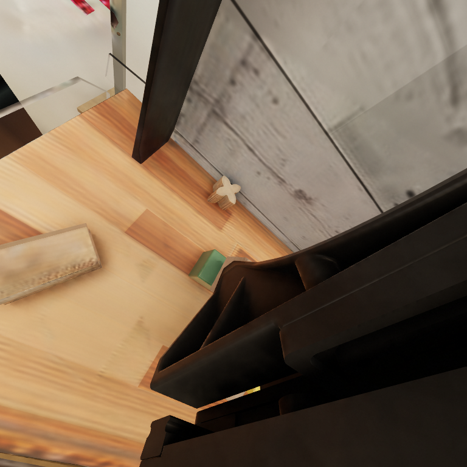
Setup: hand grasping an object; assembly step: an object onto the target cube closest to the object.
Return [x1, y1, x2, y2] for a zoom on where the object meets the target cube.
[150, 230, 260, 340]
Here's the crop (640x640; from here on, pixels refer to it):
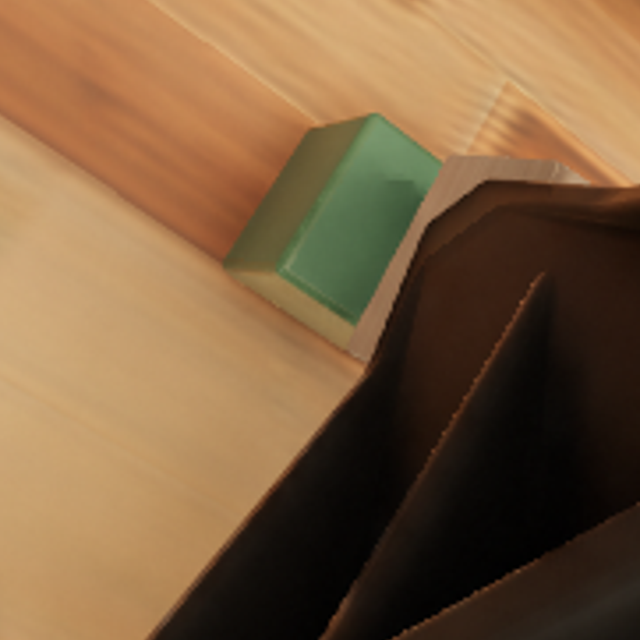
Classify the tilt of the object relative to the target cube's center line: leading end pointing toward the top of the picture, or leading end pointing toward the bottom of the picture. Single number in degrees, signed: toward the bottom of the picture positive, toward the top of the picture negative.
-5.8
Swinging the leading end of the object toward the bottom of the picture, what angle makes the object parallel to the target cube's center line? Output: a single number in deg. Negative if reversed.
5.8
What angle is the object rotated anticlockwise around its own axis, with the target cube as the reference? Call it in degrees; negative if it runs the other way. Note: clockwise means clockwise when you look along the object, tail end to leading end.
4.5
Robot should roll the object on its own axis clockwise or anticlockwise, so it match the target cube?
clockwise
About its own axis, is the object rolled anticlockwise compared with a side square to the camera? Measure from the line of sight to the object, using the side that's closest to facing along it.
No
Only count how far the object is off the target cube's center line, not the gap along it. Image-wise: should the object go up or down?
Up
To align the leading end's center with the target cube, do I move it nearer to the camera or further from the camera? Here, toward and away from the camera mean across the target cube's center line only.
Nearer
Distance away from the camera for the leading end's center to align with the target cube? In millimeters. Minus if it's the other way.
-3
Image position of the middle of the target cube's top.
[397, 236]
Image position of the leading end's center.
[481, 297]
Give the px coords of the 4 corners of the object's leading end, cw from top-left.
[448, 152], [601, 252], [514, 441], [343, 349]
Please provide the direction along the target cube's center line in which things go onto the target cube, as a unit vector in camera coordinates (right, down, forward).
[-0.51, 0.17, 0.84]
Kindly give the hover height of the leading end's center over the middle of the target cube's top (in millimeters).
21 mm
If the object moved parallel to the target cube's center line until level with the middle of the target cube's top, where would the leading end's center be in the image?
[412, 290]
